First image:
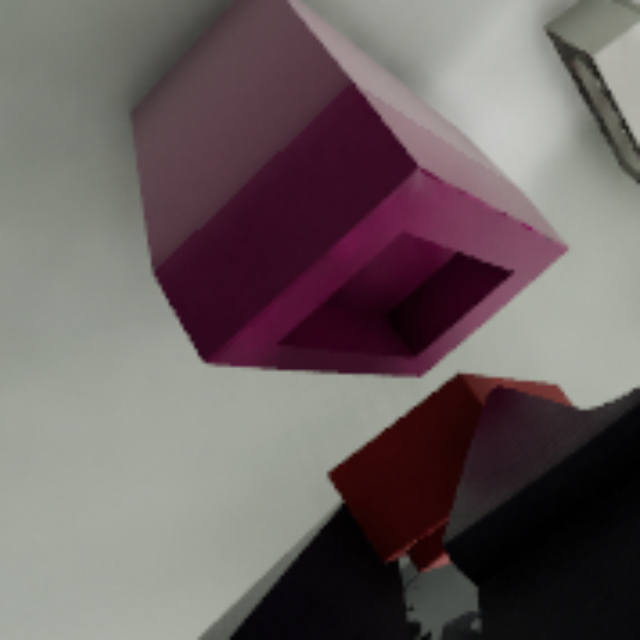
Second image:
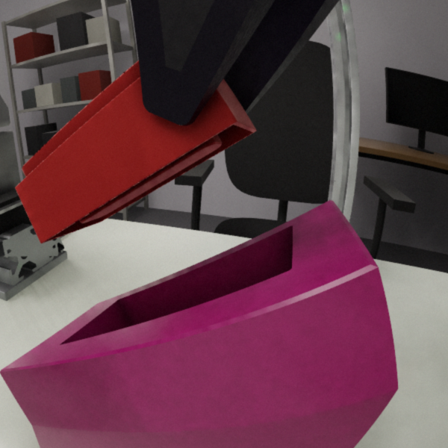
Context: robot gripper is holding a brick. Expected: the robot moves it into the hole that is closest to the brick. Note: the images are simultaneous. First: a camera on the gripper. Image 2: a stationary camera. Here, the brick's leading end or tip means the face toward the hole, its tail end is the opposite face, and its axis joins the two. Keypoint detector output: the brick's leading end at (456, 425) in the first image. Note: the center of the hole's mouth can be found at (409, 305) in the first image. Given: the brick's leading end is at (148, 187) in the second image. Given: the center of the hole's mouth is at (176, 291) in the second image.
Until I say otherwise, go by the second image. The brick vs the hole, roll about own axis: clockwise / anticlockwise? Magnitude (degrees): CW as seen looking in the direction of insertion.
clockwise, 1°

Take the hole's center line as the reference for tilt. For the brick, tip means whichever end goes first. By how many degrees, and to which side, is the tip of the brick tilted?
2° to the left

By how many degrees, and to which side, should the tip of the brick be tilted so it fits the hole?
2° to the right

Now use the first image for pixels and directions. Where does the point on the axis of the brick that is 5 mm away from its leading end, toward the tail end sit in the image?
(470, 444)

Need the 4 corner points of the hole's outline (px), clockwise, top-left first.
(274, 344), (402, 231), (514, 272), (415, 358)

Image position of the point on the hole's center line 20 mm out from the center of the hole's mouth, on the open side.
(463, 377)

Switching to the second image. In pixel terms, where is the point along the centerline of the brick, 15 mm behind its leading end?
(122, 140)

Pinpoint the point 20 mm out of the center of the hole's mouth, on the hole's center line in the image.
(141, 223)

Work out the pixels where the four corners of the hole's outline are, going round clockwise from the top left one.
(58, 345), (118, 299), (292, 225), (291, 269)

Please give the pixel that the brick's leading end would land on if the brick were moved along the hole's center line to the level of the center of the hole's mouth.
(195, 277)

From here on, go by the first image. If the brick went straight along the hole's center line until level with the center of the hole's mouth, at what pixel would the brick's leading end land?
(381, 321)

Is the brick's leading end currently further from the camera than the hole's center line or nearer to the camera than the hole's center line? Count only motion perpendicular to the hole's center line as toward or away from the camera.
nearer

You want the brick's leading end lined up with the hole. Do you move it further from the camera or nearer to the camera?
further

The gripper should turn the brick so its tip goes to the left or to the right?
So the tip goes to the left.
